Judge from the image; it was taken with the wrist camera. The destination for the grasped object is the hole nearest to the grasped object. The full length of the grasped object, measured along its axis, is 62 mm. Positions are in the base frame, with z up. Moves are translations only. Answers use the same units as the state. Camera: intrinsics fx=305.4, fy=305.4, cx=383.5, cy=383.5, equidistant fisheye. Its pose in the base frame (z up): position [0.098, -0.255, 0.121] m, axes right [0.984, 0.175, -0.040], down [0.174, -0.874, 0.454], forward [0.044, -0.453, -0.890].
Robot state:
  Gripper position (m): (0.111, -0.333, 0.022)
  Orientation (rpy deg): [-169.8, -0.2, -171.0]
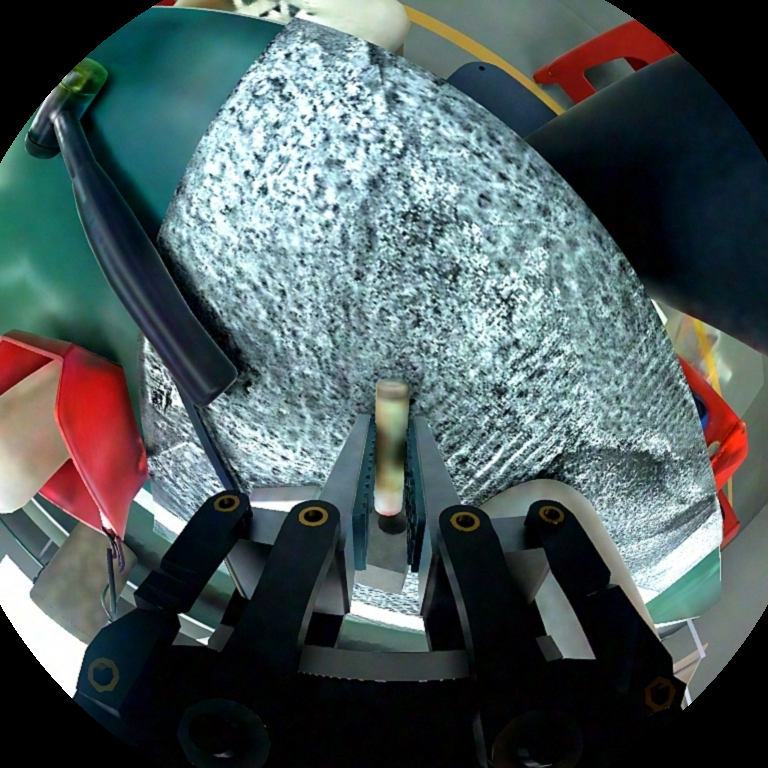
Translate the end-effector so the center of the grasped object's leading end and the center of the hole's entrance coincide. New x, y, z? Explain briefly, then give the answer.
Now at (0.111, -0.333, 0.022)
Move by (0.003, -0.002, 0.007)
x: 0.111 + 0.003 = 0.114
y: -0.333 - 0.002 = -0.335
z: 0.022 + 0.007 = 0.029
Final answer: (0.114, -0.335, 0.029)
